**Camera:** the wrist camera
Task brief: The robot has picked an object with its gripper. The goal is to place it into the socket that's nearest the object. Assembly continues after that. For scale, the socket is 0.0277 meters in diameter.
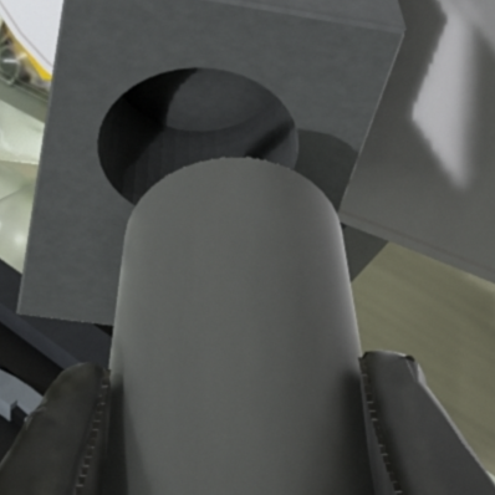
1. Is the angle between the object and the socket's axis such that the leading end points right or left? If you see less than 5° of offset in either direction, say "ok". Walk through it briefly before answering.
Leading end at (233, 243)
30 mm back along its center line: (238, 457)
If it were straight, that would be at (240, 473)
The difference has a component of 2.5 px left
At about 10.59 px/mm, that's 2.5 / 10.59 = 0.2 mm
Its tail end leans asin(0.2 / 30) = 0° that way
Answer: ok
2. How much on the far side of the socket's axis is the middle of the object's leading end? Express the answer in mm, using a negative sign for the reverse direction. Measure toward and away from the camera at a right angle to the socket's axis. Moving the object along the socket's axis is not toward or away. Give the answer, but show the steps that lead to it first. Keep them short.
Leading end at (233, 243), socket at (198, 149)
Gap along the axis ≈ 20.6 mm
Pushed straight in, it lands at (230, 134)
Its miss has a component of 14.8 px toward the camera
Scale that way ≈ 5.63 px/mm
Offset = 14.8 / 5.63 = 2.6 mm
Answer: -2.6
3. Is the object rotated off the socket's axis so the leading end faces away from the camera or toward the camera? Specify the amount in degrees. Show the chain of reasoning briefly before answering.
If it were straight, the object would be seen about 45° from end-on
It's seen about 41° from end-on
Its tail end leans 45 - 41 = 4° toward the camera, so its leading end points away from the camera
Answer: Away, 4°
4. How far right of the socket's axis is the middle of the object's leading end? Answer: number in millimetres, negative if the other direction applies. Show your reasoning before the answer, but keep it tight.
Leading end at (233, 243), socket at (198, 149)
Gap along the axis ≈ 20.6 mm
Pushed straight in, it lands at (230, 134)
Its miss has a component of 32.0 px right
Scale that way ≈ 7.27 px/mm
Offset = 32.0 / 7.27 = 4.4 mm
Answer: 4.4
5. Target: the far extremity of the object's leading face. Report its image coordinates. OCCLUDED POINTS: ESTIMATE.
(233, 323)
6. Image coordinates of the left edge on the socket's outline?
(97, 150)
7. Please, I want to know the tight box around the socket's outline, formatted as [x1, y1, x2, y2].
[97, 68, 298, 222]
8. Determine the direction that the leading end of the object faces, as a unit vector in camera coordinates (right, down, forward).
[-0.03, -0.47, 0.88]
